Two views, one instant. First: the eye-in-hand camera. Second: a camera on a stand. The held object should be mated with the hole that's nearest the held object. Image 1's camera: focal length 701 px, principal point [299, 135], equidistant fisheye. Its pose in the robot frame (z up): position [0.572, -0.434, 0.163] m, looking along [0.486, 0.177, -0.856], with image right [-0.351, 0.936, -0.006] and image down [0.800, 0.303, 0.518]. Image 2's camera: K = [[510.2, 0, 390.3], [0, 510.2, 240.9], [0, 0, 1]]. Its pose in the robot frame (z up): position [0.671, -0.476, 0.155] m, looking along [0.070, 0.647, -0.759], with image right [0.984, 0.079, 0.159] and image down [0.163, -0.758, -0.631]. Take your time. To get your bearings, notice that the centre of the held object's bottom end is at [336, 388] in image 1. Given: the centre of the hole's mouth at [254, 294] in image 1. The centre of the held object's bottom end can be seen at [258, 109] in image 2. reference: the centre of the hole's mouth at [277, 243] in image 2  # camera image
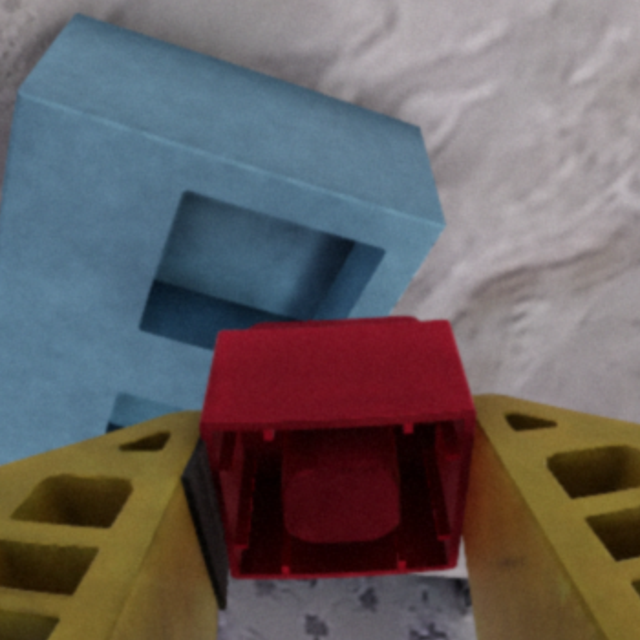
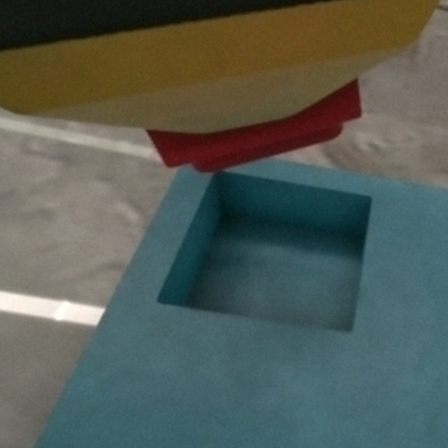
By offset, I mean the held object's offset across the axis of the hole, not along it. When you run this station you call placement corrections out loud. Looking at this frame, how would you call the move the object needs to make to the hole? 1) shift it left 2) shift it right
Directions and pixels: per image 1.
1

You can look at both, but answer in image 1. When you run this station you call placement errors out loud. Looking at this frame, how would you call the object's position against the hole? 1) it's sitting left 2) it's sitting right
2

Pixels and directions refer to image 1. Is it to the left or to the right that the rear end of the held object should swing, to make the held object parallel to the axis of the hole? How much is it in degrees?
Right, 0.9°

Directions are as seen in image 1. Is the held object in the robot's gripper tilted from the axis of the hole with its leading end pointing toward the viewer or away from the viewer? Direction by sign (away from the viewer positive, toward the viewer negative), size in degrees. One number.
12.2

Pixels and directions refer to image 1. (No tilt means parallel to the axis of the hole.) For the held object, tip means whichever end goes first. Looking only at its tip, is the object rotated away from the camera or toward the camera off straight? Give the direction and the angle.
Away from the camera, 12.2°

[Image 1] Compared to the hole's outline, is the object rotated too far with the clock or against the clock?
against

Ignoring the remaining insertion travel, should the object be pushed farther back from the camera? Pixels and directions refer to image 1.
Yes.

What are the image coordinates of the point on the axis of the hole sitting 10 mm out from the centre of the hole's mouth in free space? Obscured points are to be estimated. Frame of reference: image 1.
[251, 335]

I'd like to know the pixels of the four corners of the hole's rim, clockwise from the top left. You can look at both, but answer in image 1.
[183, 189], [387, 249], [311, 375], [137, 329]

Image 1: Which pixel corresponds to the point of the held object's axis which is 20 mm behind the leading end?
[340, 483]

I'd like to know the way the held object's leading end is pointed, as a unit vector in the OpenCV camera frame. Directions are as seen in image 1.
[0.02, -0.33, 0.95]

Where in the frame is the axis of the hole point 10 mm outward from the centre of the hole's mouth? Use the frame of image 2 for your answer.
[276, 209]

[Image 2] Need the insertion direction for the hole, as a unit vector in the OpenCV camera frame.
[-0.16, 0.63, 0.76]

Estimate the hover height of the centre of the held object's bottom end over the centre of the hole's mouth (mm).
22.3 mm

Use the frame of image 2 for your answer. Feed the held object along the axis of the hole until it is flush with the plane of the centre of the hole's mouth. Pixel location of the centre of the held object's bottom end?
[262, 194]

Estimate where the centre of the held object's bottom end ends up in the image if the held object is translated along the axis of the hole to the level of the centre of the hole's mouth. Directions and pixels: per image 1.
[332, 289]

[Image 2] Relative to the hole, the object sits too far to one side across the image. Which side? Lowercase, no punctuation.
left

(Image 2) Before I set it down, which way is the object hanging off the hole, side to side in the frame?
Left

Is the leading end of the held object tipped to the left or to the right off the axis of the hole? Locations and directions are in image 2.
Right

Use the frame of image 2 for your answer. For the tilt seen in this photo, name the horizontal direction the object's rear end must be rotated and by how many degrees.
Right, 12.1°

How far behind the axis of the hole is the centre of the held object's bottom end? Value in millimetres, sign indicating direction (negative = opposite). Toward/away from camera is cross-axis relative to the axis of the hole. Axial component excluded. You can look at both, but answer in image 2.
13.6

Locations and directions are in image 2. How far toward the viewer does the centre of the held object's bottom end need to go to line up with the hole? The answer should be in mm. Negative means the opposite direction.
13.6
